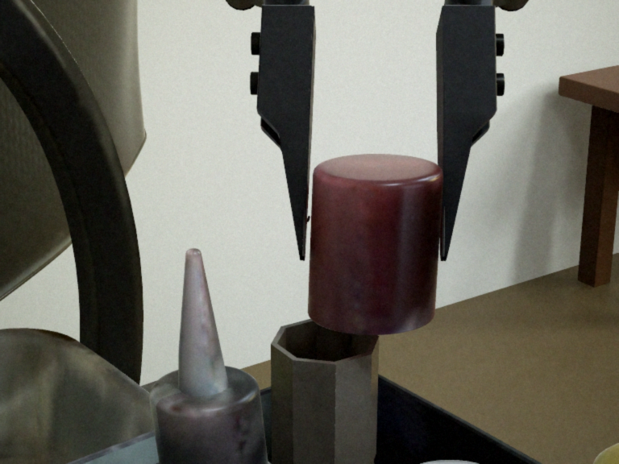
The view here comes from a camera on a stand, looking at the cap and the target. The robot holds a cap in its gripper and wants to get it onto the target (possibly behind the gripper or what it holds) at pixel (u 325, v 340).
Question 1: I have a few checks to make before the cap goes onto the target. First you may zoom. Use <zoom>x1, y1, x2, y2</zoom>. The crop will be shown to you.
<zoom>190, 60, 550, 420</zoom>
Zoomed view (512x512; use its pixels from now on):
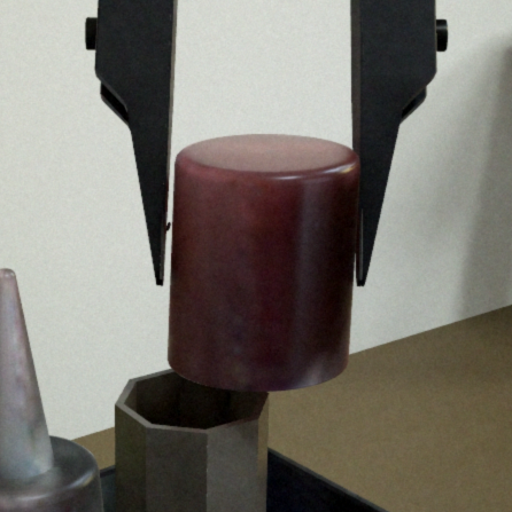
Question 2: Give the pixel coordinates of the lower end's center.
(257, 361)
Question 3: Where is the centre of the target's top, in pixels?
(192, 398)
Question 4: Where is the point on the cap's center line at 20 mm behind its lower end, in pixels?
(260, 248)
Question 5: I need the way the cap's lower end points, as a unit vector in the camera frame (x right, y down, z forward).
[-0.01, 0.96, 0.27]
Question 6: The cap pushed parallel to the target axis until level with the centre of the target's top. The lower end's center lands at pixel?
(257, 393)
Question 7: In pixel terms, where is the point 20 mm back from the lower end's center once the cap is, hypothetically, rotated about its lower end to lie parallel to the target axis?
(260, 252)
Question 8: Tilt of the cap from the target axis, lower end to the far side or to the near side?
Near side
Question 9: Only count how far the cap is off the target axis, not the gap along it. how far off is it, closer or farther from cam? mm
farther, 2.8 mm
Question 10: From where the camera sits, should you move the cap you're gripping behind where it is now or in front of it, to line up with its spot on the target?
In front
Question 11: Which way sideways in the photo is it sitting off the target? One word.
right
